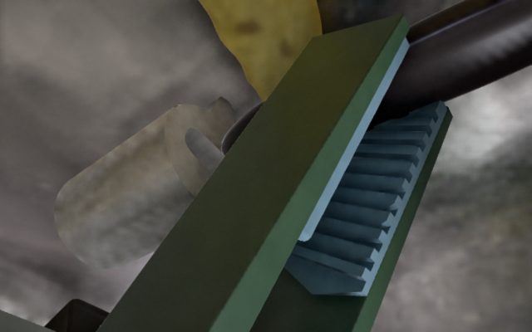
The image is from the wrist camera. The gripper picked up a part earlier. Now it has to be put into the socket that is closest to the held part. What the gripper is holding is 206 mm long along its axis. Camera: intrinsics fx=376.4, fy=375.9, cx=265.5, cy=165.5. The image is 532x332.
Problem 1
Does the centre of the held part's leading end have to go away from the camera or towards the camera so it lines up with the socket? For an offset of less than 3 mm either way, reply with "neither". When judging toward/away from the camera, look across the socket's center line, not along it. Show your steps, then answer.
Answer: Leading end at (228, 154), socket at (211, 157)
Gap along the axis ≈ 2.4 mm
Pushed straight in, it lands at (222, 158)
Its miss has a component of 8.3 px away from the camera
Scale that way ≈ 1.83 px/mm
Offset = 8.3 / 1.83 = 4.5 mm
=> Towards

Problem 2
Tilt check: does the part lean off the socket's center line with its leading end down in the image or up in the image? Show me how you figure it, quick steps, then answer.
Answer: Leading end at (228, 154)
50 mm back along its center line: (389, 82)
If it were straight, that would be at (384, 66)
The difference has a component of 15.2 px down in the image
At about 4.27 px/mm, that's 15.2 / 4.27 = 3.6 mm
Its back end leans asin(3.6 / 50) = 4° that way, so its leading end points up in the image
=> Up

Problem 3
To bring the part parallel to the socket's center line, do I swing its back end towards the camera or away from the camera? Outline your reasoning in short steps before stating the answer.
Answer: If it were straight, the part would be seen about 59° from end-on
It's seen about 54° from end-on
Its back end leans 59 - 54 = 5° towards the camera, so its leading end points away from the camera
=> Away
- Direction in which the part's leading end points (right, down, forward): [-0.79, 0.32, 0.52]
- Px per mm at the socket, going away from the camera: 1.9
